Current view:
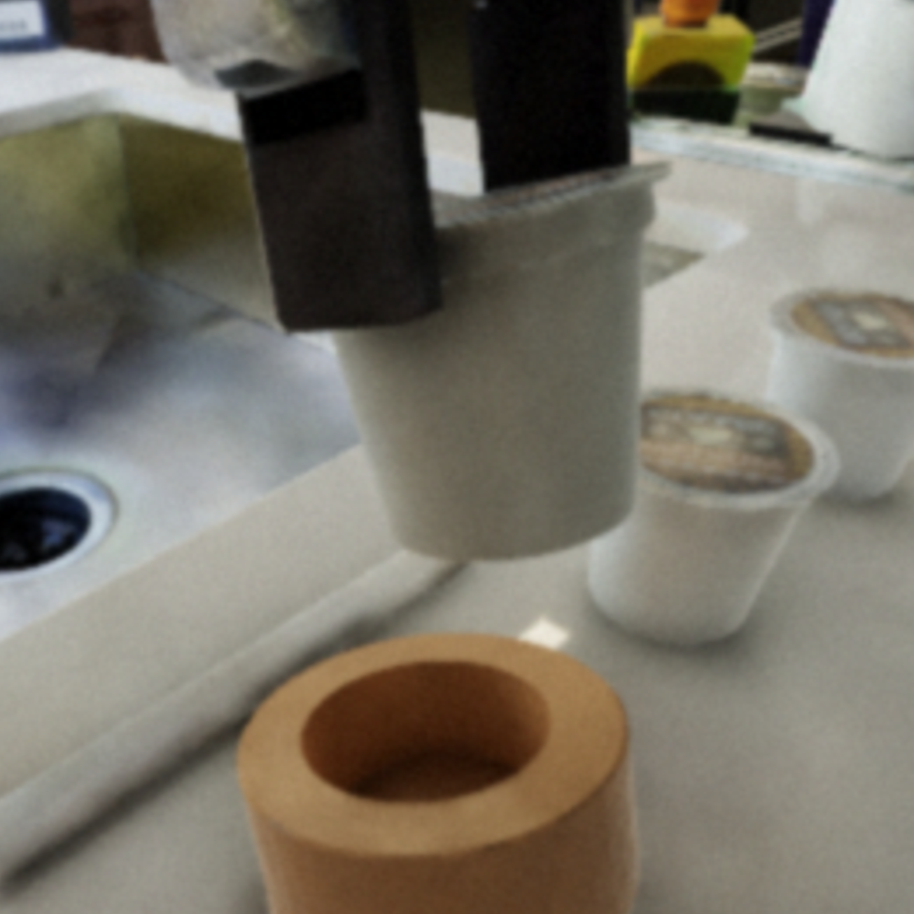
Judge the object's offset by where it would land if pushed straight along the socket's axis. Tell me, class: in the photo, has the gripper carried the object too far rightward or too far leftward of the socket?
It has carried it too far rightward.
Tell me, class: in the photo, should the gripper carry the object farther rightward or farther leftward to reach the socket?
It should carry it farther leftward.
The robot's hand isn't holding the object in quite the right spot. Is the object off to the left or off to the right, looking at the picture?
It's off to the right.
